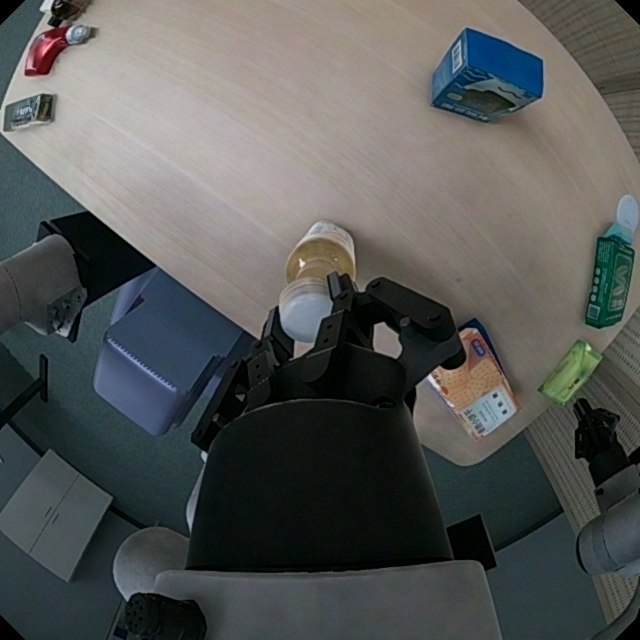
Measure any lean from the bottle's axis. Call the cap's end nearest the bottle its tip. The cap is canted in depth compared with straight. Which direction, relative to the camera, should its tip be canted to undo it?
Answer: Away from the camera
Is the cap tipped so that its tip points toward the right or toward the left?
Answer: Its tip points toward the left.
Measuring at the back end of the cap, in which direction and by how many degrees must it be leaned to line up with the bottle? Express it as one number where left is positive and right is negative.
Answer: +14°
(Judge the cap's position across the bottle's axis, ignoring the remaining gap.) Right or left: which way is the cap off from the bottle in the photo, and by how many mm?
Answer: Left, 2.6 mm
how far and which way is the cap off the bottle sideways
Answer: 2.6 mm left
